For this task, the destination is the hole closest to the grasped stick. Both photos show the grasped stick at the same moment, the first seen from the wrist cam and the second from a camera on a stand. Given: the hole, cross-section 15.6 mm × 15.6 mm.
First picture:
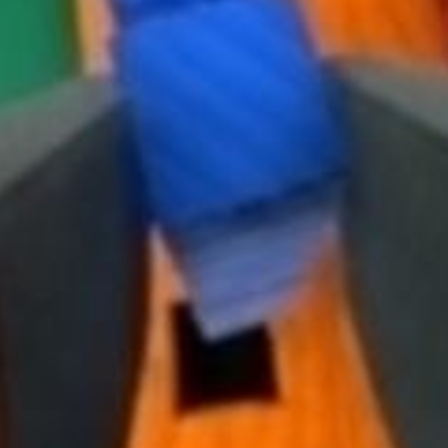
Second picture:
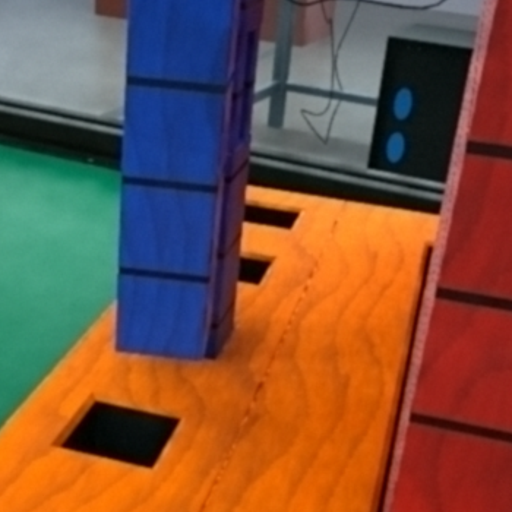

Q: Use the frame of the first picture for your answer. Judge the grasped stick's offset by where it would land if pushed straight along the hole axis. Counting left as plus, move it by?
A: 2.1 mm
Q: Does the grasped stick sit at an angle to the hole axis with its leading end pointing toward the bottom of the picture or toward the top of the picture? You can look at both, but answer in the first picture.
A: down
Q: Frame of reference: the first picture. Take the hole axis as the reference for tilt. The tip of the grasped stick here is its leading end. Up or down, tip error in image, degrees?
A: Down 2°
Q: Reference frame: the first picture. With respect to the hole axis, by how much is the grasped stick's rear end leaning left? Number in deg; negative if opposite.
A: 0
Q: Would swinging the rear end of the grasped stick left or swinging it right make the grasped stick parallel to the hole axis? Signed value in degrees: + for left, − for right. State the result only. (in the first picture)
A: 0
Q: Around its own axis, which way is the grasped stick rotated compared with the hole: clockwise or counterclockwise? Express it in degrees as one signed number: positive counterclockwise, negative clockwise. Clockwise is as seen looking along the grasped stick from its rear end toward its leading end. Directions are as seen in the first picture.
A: 10
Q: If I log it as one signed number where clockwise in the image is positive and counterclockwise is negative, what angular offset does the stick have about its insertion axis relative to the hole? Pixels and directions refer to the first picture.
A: -10°
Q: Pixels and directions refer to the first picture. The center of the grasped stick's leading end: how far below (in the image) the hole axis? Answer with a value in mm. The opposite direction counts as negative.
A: -10.0
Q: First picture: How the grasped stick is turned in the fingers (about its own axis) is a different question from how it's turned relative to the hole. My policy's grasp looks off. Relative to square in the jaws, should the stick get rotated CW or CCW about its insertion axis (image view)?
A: CW
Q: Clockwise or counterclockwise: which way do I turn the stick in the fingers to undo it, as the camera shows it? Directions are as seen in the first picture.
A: clockwise
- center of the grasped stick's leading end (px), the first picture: [238, 276]
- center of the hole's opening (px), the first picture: [224, 349]
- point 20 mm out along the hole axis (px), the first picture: [222, 349]
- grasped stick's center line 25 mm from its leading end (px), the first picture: [237, 260]
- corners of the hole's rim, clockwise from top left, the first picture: [165, 299], [270, 285], [283, 401], [176, 416]
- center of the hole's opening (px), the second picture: [122, 428]
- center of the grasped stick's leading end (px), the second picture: [164, 338]
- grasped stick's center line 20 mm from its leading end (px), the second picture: [171, 222]
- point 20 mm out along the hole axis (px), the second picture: [125, 318]
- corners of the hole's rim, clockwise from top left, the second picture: [94, 393], [185, 412], [153, 467], [54, 444]
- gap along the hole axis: 12.5 mm
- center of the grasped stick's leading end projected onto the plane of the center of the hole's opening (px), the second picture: [160, 402]
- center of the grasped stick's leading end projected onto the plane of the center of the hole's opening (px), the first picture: [238, 279]
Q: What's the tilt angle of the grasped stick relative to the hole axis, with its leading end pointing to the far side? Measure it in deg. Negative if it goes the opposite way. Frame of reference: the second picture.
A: -2
